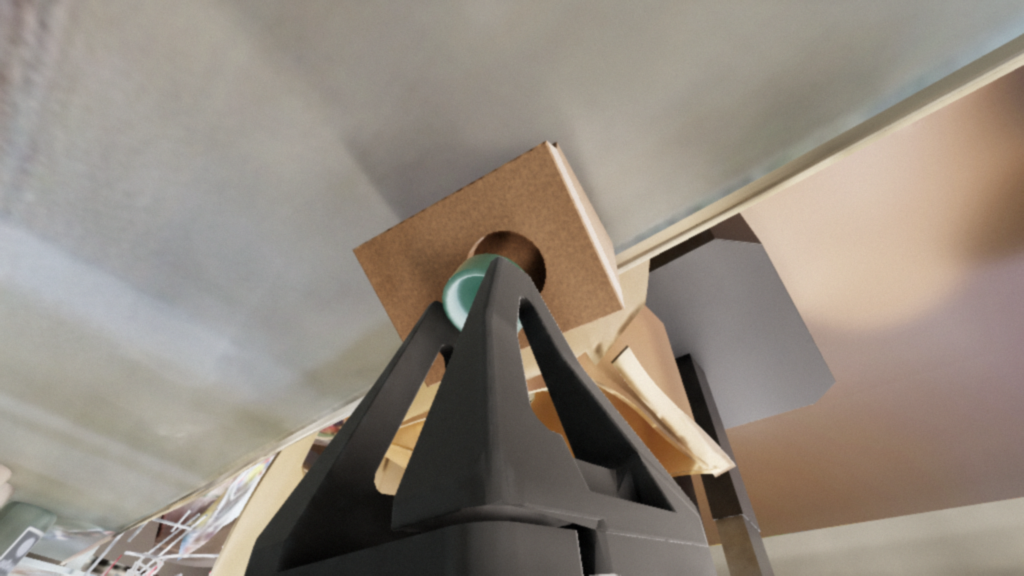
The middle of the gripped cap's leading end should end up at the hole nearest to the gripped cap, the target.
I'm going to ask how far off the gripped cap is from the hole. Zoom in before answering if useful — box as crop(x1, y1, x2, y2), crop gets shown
crop(430, 200, 610, 380)
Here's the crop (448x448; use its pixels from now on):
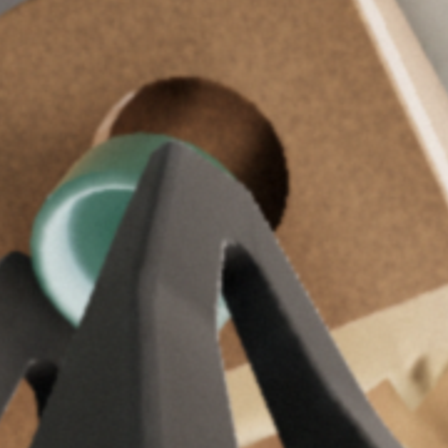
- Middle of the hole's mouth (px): x=186, y=180
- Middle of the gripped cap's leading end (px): x=156, y=225
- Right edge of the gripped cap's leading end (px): x=256, y=233
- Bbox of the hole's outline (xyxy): [88, 76, 289, 279]
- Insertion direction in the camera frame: [0.21, -0.24, 0.95]
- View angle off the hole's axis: 18°
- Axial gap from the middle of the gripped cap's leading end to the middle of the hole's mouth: 8.9 mm
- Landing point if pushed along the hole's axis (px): x=172, y=211
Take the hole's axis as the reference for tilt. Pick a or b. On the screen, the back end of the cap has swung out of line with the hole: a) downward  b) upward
a
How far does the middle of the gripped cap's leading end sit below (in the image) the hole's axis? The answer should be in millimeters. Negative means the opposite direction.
4.7
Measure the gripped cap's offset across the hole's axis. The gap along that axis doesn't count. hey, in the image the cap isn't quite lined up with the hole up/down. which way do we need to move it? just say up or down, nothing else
up
